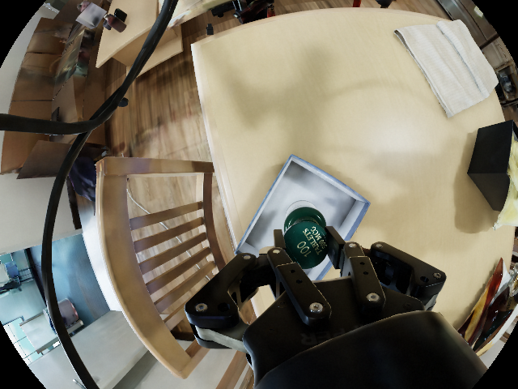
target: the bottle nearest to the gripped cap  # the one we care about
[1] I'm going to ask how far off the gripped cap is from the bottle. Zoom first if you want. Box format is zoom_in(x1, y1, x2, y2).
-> zoom_in(240, 180, 340, 280)
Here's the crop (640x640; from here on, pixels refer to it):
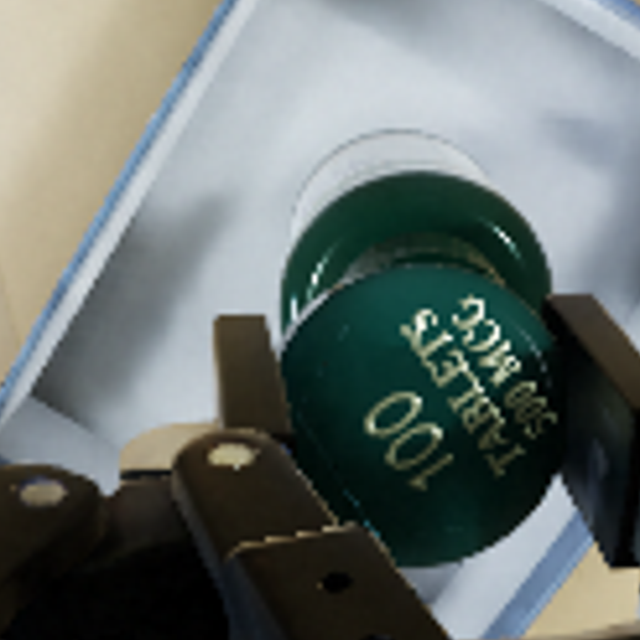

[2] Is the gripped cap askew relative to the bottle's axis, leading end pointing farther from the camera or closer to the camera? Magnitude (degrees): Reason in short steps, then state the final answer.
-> Leading end at [401, 407]
10 mm back along its center line: [413, 413]
If it were straight, that would be at [405, 430]
The difference has a component of 13.7 px closer to the camera
At about 7.03 px/mm, that's 13.7 / 7.03 = 1.9 mm
Its tail end leans asin(1.9 / 10) = 11° that way, so its leading end points farther from the camera
=> farther, 11°

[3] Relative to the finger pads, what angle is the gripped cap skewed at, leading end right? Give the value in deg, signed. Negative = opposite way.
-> 0

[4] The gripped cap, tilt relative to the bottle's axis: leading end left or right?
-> left

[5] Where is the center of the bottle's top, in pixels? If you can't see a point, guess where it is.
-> [428, 345]

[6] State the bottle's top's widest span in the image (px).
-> 193 px

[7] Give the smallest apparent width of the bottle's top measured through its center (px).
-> 181 px

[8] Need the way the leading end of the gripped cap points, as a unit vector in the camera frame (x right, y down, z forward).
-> [0.05, 0.16, 0.99]

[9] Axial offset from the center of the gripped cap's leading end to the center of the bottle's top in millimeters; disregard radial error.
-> Can't tell exactly from this far: about 17 to 39 mm. A closer look would settle it.

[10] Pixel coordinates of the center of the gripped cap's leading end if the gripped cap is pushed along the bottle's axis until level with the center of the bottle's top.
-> [392, 352]
